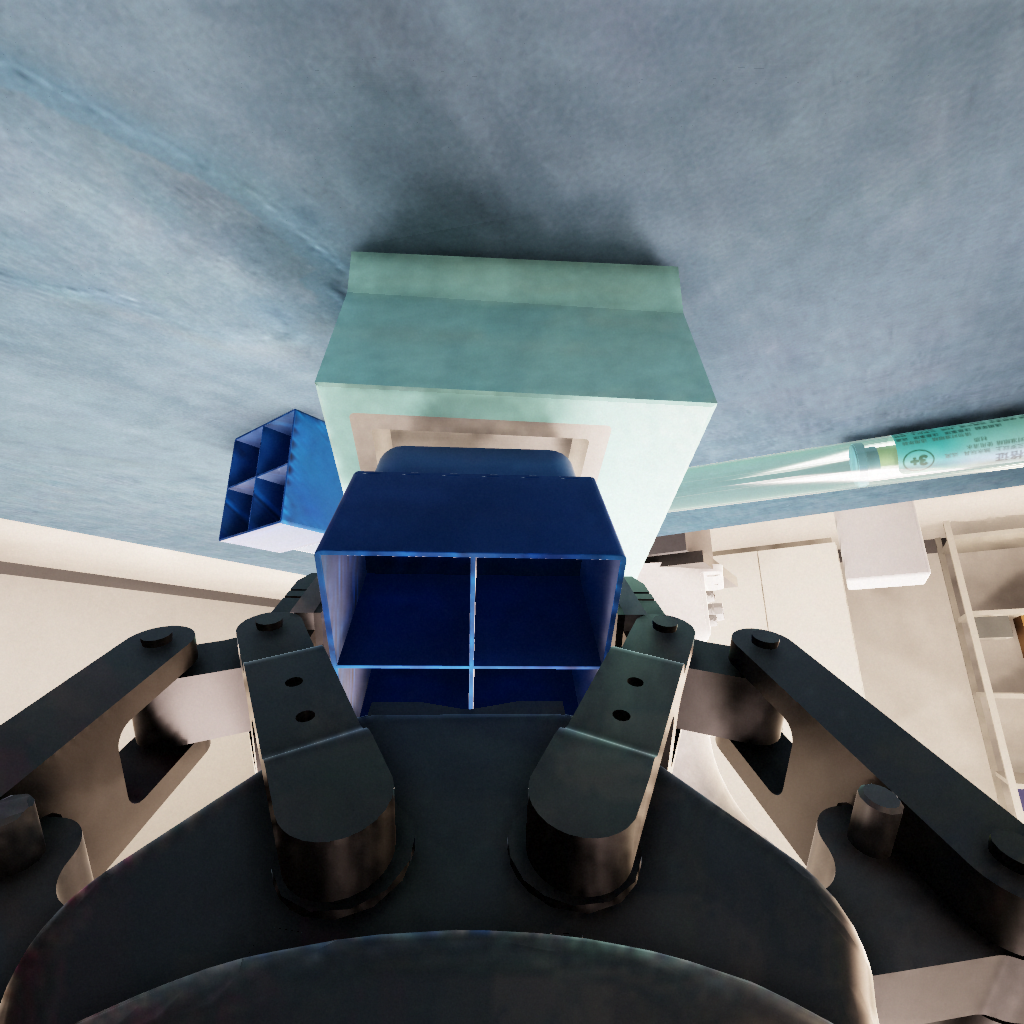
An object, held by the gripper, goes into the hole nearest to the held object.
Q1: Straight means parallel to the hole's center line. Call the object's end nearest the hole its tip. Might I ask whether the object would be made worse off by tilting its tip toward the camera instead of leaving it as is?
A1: No
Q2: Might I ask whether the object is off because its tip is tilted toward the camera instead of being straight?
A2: No
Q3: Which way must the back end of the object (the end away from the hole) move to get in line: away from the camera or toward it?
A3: Away from the camera
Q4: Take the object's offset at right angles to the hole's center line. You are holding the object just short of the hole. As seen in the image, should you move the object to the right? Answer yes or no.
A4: Yes
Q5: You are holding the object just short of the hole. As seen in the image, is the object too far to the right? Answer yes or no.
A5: No
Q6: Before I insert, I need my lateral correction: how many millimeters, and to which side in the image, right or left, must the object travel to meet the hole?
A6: 0.8 mm, right
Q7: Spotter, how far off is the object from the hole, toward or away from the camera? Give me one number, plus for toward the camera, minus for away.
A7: +3.2 mm
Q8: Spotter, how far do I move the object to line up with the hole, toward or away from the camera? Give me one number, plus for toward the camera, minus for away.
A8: -3.2 mm
